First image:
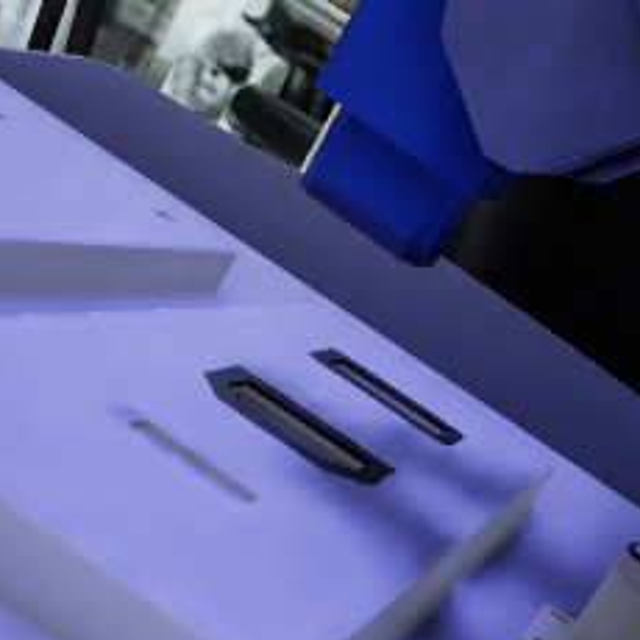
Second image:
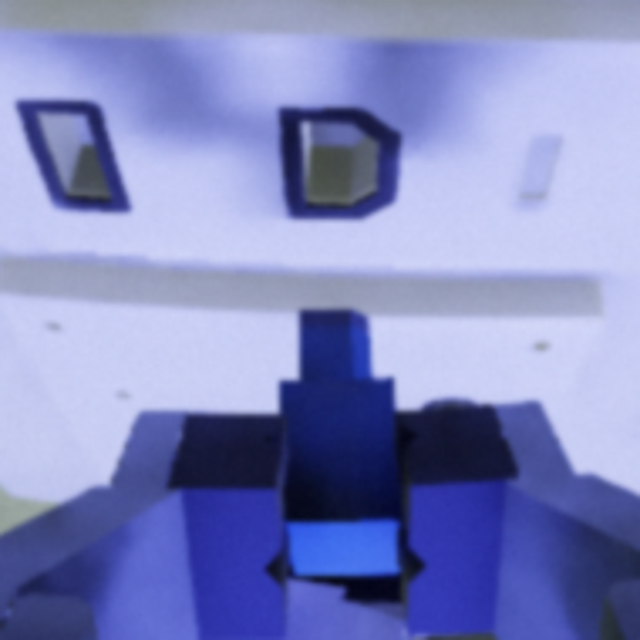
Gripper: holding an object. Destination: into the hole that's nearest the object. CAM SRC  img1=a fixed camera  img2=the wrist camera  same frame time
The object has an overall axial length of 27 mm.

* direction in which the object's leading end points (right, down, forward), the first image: [-0.54, 0.78, 0.32]

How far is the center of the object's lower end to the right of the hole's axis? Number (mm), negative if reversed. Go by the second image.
0.6

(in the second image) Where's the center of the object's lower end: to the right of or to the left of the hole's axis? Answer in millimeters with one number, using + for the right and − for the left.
0.6

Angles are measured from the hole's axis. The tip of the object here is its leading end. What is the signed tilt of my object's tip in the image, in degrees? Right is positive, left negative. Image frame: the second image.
-4°

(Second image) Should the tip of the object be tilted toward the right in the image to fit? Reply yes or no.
yes
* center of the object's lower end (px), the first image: (364, 226)

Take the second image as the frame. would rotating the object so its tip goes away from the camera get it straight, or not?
no

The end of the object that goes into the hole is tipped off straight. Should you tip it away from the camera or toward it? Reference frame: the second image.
toward
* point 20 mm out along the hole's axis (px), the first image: (379, 280)

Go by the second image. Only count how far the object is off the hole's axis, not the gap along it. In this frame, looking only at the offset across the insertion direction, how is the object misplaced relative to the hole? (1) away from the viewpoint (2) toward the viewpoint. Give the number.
1

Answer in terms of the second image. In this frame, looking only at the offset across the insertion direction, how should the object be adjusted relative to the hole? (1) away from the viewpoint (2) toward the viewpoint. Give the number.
2
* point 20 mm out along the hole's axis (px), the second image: (333, 295)
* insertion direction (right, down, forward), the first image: [-0.53, 0.81, 0.25]
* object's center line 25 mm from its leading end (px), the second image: (343, 535)
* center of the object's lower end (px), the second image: (336, 343)
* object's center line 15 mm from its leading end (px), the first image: (431, 109)
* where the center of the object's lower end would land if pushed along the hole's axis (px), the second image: (343, 189)
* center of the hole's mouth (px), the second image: (340, 168)
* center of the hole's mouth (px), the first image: (295, 425)
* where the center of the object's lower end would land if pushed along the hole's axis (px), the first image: (262, 404)
